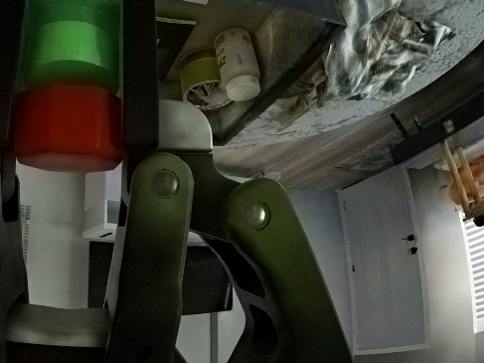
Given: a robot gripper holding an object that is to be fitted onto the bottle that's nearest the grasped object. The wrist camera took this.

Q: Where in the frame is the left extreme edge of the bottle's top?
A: (23, 85)
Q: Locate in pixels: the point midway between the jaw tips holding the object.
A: (76, 5)
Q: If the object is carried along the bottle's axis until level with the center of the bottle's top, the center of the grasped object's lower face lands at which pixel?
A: (71, 88)
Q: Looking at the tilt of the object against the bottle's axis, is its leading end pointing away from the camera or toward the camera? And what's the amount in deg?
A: toward, 9°
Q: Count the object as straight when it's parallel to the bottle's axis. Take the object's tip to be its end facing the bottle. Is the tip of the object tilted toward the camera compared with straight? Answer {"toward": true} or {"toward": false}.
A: {"toward": true}
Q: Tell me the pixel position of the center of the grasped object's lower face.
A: (71, 104)
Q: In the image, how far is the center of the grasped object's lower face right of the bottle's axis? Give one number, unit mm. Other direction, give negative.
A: 0.2
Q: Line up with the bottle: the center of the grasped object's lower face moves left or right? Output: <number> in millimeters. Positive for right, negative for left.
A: -0.2
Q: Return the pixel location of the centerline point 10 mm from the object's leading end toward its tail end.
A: (68, 148)
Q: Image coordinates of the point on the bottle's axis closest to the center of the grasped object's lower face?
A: (70, 104)
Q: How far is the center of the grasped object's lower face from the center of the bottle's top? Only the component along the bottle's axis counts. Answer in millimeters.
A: 4.3 mm
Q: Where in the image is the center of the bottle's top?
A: (71, 88)
